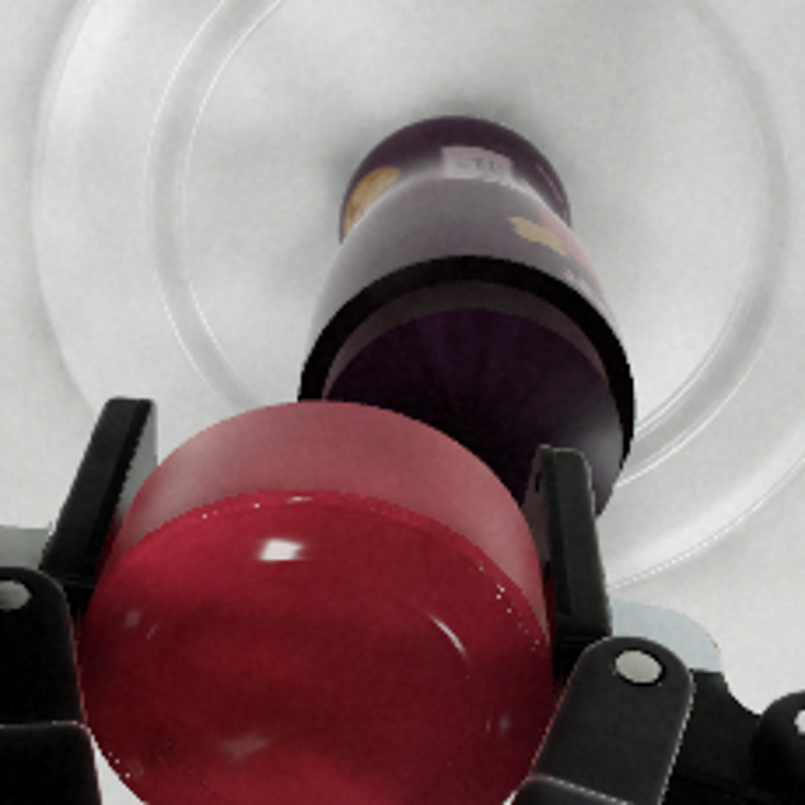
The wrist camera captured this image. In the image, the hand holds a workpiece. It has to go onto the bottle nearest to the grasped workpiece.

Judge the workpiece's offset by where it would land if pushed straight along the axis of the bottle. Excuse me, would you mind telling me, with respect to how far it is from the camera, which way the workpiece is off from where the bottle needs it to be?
Too far from the camera
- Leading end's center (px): [325, 592]
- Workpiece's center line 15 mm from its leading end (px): [315, 668]
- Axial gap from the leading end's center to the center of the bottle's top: 31.6 mm
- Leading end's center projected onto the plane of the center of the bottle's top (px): [342, 468]
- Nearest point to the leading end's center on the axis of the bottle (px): [475, 576]
